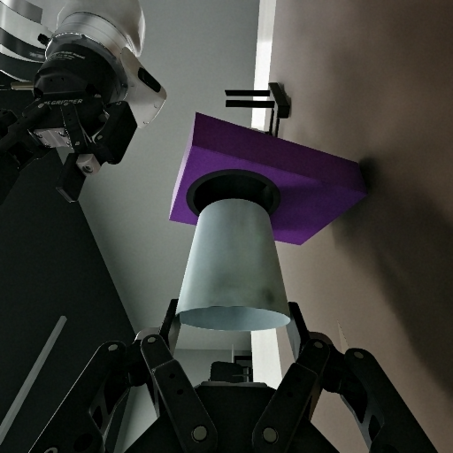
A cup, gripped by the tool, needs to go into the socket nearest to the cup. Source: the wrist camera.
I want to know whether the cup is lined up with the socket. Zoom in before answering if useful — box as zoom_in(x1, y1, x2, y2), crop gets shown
zoom_in(120, 130, 330, 340)
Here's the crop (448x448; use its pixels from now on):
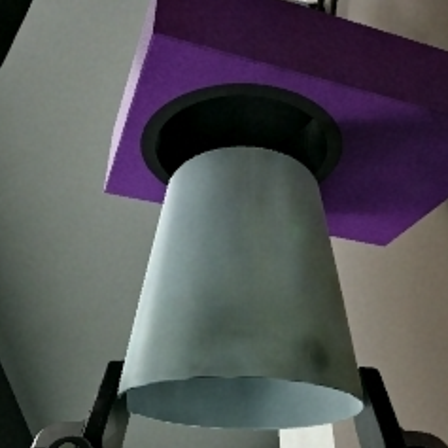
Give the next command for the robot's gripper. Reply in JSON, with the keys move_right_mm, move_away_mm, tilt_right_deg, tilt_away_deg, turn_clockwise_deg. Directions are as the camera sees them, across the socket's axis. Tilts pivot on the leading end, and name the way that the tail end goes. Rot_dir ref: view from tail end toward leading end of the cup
{"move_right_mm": -1.0, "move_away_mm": -11.3, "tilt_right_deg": 1, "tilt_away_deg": 0, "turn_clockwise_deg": 0}
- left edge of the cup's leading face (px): x=175, y=184
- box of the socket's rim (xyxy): [155, 95, 327, 199]
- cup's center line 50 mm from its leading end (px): x=241, y=307
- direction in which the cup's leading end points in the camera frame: [0.03, -0.85, 0.52]
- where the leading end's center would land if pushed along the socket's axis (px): x=243, y=171
